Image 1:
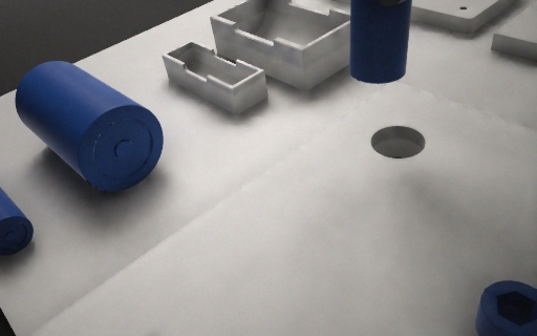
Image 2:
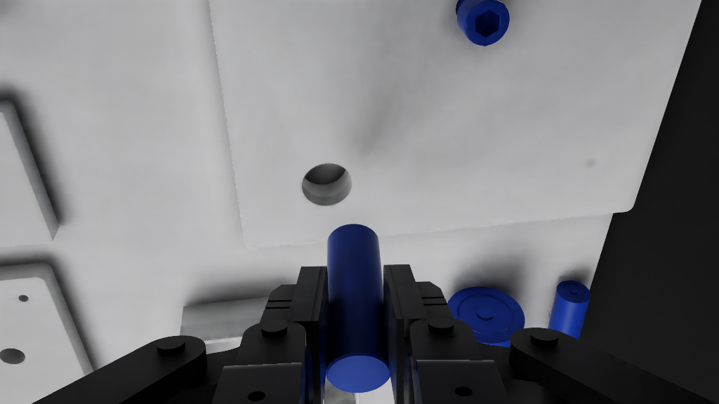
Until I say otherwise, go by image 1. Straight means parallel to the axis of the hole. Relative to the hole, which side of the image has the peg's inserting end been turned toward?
Left

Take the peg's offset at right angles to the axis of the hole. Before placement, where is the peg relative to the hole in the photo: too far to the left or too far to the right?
It's too far to the left.

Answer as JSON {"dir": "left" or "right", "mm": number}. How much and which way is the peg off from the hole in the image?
{"dir": "left", "mm": 7.0}

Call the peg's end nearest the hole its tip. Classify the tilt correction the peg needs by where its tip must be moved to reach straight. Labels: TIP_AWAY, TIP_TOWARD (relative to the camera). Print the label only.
TIP_AWAY

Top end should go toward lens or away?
toward
